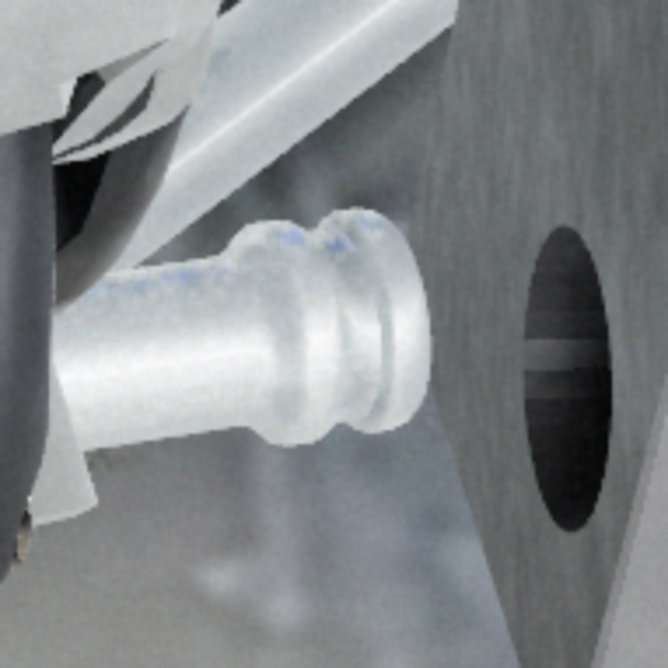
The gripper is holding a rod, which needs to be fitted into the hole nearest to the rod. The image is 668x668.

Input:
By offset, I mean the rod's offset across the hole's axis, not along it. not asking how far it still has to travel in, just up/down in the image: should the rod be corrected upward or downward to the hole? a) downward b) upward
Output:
a
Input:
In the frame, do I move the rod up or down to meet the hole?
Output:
down
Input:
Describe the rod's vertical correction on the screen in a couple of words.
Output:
Move it down
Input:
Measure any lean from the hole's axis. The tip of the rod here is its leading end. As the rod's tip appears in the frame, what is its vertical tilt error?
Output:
Tip tilted up
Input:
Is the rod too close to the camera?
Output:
No.
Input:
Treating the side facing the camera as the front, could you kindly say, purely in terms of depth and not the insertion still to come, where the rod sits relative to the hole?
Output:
Behind it
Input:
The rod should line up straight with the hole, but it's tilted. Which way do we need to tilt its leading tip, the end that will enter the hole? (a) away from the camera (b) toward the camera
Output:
b
